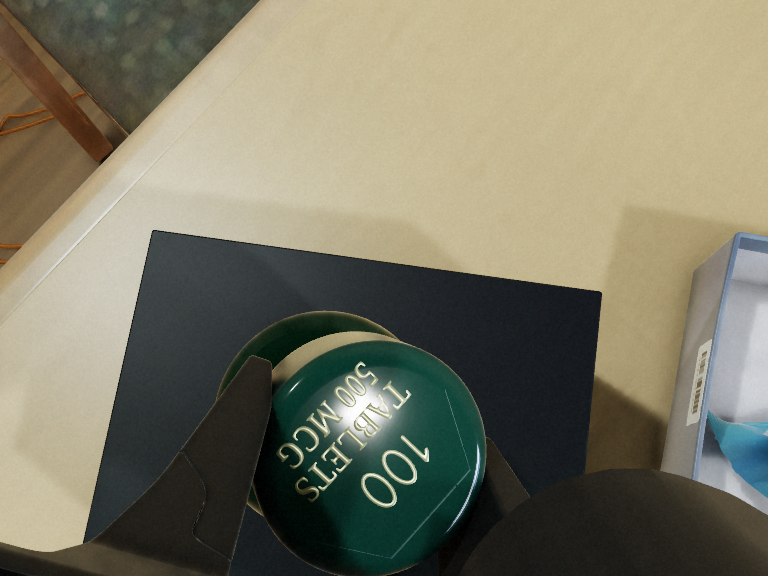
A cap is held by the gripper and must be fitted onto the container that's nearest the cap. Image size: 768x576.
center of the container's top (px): x=309, y=406
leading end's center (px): x=351, y=438
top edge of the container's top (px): x=311, y=329
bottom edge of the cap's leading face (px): x=343, y=544
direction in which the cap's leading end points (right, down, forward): [-0.26, -0.07, 0.96]
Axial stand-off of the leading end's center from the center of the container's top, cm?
Hard to tell when looking along the axis: probably 0.20 to 2.10 cm. A look from the side would settle it.
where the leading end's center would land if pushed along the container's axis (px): x=356, y=443
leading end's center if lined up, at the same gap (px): x=300, y=397
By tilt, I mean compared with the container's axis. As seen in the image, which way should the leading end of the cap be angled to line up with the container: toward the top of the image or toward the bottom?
bottom
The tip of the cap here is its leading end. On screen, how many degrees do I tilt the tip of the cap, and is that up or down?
17°, down
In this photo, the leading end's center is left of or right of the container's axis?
right
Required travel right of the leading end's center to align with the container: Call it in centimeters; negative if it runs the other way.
-0.96
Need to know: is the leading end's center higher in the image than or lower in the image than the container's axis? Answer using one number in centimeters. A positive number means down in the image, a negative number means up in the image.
+0.74
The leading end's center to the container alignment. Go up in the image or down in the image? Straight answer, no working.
up
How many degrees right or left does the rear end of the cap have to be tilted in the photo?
17° left.
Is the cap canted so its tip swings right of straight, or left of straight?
Left
